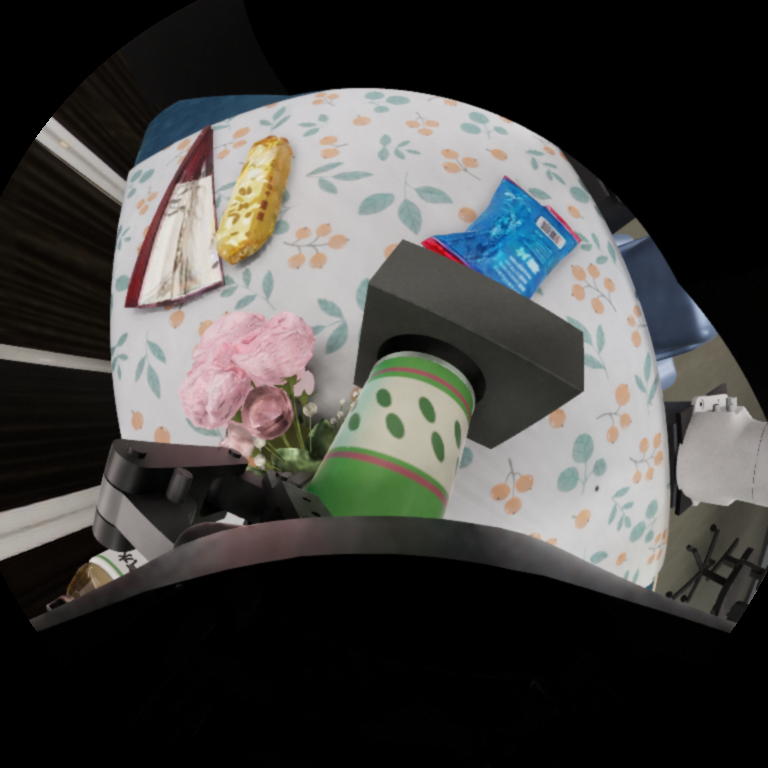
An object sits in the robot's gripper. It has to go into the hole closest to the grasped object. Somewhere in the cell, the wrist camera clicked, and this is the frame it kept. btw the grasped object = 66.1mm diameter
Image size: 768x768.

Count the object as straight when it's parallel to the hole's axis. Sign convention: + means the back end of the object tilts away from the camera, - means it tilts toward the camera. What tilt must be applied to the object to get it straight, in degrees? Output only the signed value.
+9

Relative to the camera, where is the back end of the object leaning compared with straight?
Toward the camera

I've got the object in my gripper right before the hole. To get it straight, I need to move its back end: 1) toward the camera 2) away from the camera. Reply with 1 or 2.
2

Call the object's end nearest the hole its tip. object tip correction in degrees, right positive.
2

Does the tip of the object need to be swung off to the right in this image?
Yes.

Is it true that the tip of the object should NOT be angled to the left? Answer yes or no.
yes

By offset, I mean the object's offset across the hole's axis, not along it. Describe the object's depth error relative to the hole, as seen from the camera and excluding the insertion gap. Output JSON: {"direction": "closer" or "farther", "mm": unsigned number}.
{"direction": "farther", "mm": 5.7}

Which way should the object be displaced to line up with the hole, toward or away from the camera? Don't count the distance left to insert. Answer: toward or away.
toward

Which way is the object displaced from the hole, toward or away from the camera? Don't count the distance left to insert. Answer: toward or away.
away
